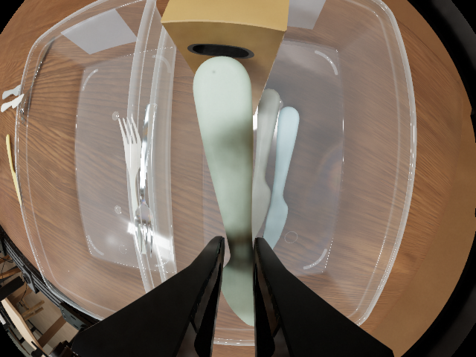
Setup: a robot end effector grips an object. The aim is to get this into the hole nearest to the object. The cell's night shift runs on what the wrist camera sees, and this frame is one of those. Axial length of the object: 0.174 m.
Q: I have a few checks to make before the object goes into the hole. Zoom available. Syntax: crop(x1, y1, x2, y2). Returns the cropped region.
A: crop(60, 0, 310, 250)
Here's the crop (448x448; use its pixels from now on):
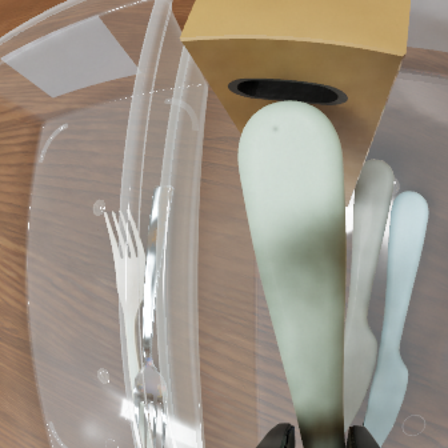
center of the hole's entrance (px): x=286, y=91
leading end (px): x=282, y=102
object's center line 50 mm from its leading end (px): x=309, y=321
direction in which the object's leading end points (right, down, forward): [-0.11, -0.94, -0.33]
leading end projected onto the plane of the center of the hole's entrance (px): x=286, y=86
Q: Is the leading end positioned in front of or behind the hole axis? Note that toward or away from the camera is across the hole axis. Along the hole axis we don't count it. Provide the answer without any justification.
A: in front
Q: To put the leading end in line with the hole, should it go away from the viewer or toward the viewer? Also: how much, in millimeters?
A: away, 2.1 mm
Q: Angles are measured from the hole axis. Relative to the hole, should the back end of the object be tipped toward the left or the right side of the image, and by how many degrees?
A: Toward the left side, 17 degrees
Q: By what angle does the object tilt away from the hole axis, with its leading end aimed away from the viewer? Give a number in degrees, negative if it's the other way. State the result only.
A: -8
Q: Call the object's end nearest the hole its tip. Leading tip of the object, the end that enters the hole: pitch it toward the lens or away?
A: Away
